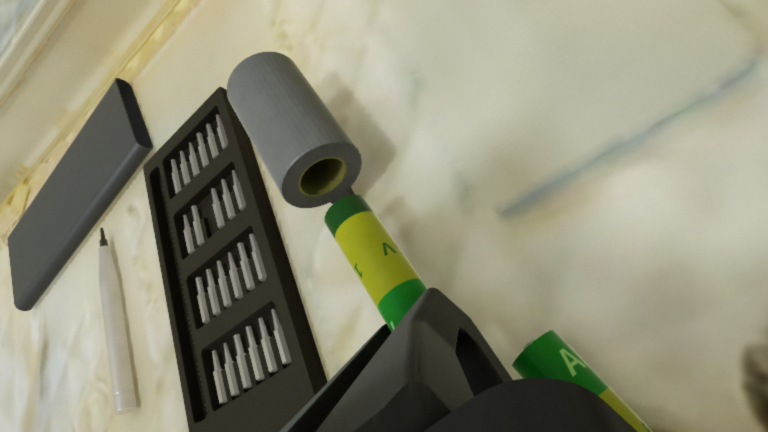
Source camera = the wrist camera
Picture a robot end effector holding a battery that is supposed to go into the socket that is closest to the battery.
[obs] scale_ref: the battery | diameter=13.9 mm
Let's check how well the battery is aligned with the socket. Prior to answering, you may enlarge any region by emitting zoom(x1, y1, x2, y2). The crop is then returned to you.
zoom(220, 130, 440, 350)
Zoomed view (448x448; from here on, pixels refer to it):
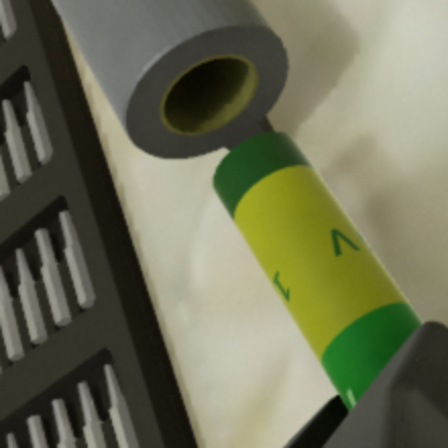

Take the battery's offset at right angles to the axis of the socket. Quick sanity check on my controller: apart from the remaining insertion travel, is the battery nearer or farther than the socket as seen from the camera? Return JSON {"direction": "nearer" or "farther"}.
{"direction": "farther"}

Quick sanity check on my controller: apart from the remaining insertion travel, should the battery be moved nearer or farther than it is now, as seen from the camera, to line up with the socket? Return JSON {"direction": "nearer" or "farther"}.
{"direction": "nearer"}
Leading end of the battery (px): (254, 164)
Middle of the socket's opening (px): (210, 96)
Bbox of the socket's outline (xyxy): [163, 57, 254, 132]
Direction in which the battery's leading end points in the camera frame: [-0.50, -0.70, 0.52]
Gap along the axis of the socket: 12.5 mm
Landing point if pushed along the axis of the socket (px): (217, 107)
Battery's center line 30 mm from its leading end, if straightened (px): (358, 326)
